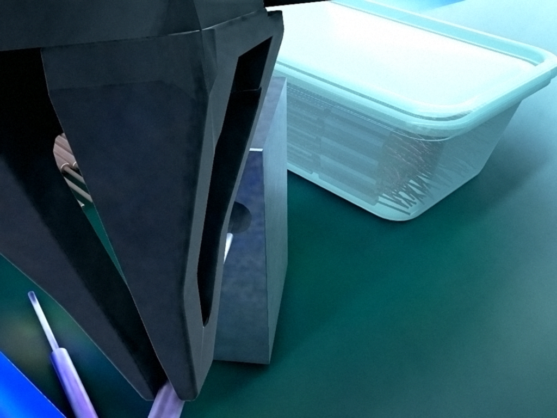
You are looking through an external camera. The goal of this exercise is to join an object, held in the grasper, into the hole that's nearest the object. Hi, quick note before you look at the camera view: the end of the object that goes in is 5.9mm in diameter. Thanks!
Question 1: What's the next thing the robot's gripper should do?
It's lined up and straight, so guide it straight in.
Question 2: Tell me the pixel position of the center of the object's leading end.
(229, 235)
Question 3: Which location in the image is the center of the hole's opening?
(232, 217)
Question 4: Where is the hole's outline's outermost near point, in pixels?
(238, 202)
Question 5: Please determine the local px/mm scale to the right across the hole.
3.3
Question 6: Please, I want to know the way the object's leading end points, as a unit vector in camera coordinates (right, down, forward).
[0.12, -0.51, 0.85]
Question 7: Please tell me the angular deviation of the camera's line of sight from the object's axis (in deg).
35.3°
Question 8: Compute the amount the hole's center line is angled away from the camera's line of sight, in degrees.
35.1°
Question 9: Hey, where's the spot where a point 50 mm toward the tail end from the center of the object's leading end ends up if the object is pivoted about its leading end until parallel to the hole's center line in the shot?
(187, 361)
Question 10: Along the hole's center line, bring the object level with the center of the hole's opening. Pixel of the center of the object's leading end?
(234, 222)
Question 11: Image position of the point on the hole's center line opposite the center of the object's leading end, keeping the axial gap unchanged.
(228, 230)
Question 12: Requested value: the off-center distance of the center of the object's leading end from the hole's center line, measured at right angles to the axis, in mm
1.8 mm
